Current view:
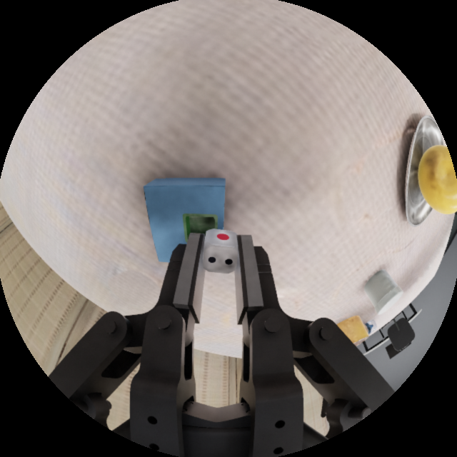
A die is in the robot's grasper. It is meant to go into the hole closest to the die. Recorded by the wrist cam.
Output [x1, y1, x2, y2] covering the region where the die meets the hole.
[160, 180, 280, 300]
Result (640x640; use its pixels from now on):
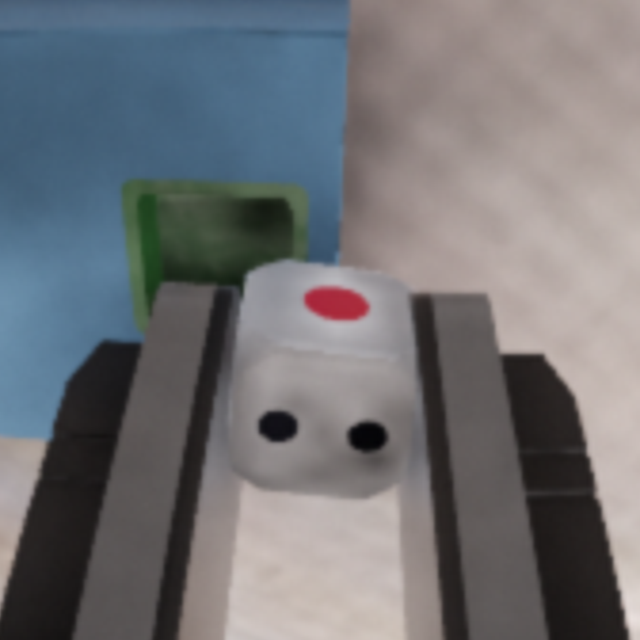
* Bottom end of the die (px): (324, 334)
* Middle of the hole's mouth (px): (215, 263)
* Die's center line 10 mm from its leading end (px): (323, 394)
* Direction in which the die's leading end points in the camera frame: [-0.03, -0.46, 0.89]
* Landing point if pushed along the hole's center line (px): (327, 267)

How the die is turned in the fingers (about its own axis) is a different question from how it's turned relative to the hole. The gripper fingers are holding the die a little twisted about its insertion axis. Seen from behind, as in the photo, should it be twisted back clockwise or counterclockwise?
Counterclockwise

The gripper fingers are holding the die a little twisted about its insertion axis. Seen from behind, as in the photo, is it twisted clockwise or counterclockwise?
Clockwise

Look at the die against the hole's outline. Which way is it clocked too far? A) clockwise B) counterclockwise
A

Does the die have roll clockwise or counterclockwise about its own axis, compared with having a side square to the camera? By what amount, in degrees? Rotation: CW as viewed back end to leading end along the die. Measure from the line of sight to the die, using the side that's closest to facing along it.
7 degrees clockwise

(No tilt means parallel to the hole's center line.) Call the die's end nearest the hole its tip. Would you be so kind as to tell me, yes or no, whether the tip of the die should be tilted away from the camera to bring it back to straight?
No

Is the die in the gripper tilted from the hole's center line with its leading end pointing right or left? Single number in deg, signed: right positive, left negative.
-1
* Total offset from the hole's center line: 12.6 mm
